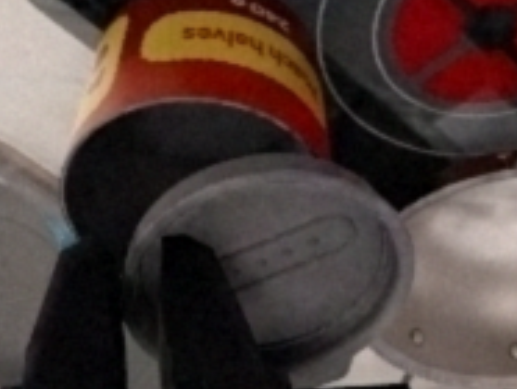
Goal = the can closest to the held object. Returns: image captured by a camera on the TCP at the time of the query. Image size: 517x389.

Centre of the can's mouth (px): x=194, y=206
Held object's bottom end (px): x=259, y=258
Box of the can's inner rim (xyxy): [63, 101, 329, 292]
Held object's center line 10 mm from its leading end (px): x=267, y=290
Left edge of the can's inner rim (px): x=63, y=200
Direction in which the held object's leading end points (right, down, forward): [-0.08, -0.56, 0.82]
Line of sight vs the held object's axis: 45°
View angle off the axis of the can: 45°
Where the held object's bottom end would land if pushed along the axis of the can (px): x=259, y=229
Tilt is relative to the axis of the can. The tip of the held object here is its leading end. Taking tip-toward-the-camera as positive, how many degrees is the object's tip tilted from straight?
-5 degrees
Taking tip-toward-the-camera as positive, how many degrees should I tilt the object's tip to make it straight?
5 degrees
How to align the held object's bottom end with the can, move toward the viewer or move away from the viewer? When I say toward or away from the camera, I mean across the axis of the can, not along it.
Toward
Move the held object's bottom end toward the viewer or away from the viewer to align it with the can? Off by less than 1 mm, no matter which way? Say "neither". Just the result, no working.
Toward
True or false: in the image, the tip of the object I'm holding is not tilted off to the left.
False
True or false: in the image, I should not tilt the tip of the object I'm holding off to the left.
True
